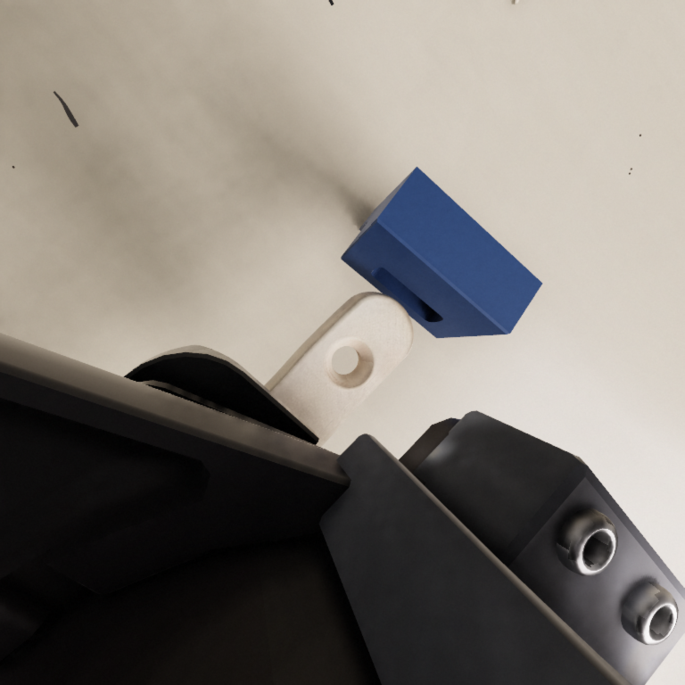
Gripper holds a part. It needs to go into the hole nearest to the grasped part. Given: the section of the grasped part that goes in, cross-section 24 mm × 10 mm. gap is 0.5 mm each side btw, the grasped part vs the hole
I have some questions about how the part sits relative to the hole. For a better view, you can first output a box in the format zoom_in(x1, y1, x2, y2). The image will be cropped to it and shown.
zoom_in(280, 220, 540, 480)
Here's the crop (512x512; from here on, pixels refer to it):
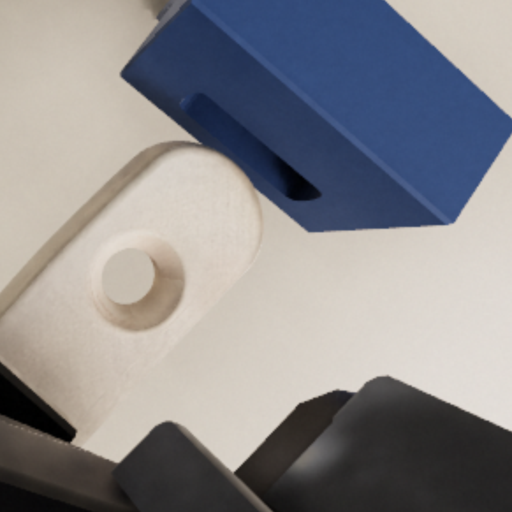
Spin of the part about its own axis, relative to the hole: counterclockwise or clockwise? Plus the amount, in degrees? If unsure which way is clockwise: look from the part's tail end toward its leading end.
Clockwise, 8°
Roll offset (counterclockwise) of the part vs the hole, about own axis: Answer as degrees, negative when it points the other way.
-8
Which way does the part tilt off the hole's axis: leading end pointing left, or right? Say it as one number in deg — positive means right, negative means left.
9
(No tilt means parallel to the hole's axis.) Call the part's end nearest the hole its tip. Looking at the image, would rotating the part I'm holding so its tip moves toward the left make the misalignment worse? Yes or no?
No
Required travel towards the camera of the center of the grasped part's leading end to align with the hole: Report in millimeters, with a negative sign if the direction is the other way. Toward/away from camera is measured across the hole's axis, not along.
2.2
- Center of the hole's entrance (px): x=249, y=149
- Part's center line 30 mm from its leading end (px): x=97, y=308
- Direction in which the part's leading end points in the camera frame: [0.70, -0.70, 0.11]
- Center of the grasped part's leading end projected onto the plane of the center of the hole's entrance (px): x=245, y=153
